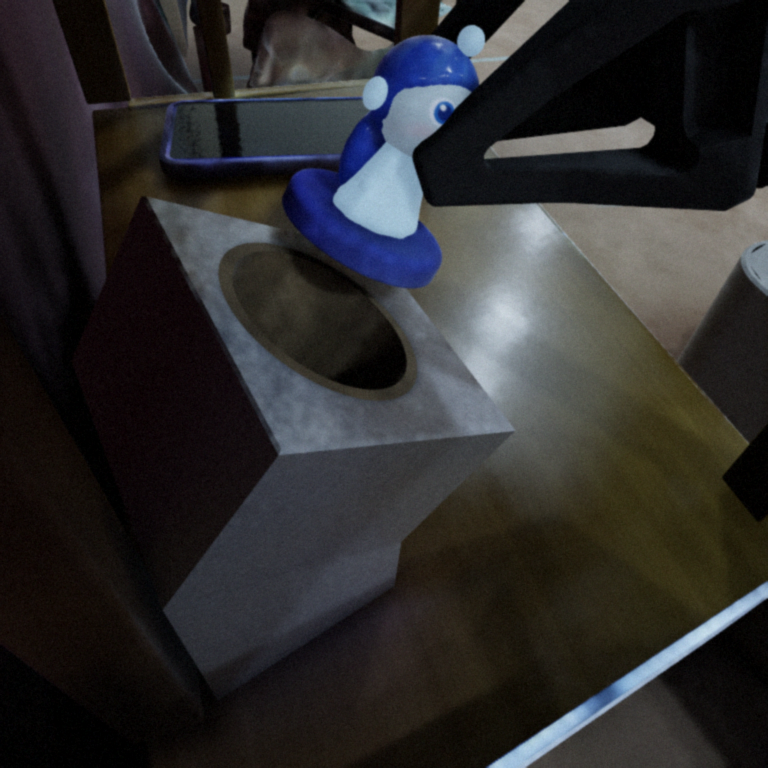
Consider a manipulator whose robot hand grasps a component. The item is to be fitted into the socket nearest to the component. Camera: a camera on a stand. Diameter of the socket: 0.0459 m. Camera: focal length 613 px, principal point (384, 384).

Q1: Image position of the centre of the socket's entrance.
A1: (325, 316)
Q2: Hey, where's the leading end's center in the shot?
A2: (359, 237)
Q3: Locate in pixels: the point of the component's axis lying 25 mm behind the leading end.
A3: (406, 152)
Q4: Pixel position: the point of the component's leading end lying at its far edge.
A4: (375, 215)
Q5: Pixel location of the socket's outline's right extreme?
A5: (405, 371)
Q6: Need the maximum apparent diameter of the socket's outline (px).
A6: 201
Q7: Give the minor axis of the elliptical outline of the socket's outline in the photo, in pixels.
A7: 94
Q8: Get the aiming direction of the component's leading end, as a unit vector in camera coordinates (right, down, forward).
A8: [-0.48, 0.72, 0.51]
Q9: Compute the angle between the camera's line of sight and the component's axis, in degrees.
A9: 70
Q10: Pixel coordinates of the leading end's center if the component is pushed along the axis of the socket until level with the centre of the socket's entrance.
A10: (342, 263)
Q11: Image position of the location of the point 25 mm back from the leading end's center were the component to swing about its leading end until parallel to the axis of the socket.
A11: (412, 157)
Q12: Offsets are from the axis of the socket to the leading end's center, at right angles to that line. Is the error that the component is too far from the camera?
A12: Yes
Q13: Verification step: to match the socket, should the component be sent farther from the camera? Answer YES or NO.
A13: NO
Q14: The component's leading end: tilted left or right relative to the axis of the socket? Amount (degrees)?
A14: 5 deg right
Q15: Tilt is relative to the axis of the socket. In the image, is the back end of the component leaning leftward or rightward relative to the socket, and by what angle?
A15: Leftward, 5°
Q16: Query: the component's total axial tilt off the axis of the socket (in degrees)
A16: 5
